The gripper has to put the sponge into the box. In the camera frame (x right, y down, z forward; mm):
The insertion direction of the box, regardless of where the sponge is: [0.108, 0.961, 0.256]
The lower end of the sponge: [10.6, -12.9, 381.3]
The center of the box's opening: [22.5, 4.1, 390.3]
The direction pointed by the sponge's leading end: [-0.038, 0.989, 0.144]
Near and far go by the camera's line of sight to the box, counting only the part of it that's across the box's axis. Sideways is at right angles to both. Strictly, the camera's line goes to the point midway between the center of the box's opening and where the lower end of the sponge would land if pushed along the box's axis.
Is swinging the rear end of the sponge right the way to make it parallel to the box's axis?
no

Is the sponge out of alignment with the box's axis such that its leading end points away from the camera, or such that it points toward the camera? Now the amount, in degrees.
toward, 7°

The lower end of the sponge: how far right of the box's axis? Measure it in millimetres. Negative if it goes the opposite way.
-10

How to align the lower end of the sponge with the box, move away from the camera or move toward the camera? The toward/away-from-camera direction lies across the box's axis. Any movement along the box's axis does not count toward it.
away
